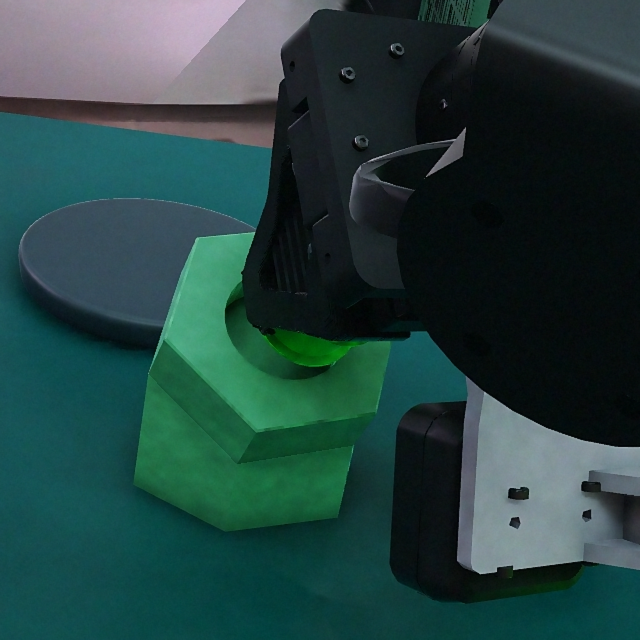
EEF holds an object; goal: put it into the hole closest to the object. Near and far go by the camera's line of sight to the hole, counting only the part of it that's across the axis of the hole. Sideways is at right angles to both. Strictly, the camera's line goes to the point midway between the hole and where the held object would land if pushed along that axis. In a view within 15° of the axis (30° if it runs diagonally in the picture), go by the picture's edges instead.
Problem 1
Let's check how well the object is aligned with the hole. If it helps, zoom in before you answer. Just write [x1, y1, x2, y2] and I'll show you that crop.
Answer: [160, 220, 380, 440]
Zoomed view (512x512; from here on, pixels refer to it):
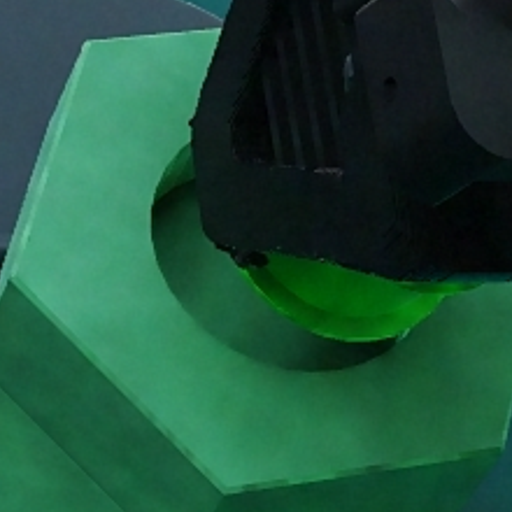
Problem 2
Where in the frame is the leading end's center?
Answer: [329, 209]
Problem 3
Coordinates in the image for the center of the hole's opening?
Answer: [292, 241]
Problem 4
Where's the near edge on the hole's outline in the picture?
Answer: [230, 348]
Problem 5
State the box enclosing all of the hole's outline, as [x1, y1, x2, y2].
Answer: [150, 116, 432, 371]
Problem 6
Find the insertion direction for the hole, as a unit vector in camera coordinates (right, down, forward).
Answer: [-0.30, 0.50, 0.81]
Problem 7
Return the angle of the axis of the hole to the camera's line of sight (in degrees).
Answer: 35 degrees
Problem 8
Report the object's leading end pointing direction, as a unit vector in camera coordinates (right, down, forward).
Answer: [-0.51, 0.33, 0.80]
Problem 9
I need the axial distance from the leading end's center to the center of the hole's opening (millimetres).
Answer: 7.3 mm
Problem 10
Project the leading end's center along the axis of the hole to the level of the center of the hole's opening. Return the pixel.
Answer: [312, 239]
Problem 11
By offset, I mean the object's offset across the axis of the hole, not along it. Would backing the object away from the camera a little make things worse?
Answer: Yes
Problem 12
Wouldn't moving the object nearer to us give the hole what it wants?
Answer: Yes
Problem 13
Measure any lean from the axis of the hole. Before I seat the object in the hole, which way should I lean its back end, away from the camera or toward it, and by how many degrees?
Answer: Away from the camera, by 2 degrees.
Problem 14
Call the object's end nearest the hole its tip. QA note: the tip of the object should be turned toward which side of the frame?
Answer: Right
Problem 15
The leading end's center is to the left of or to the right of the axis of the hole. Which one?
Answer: Right
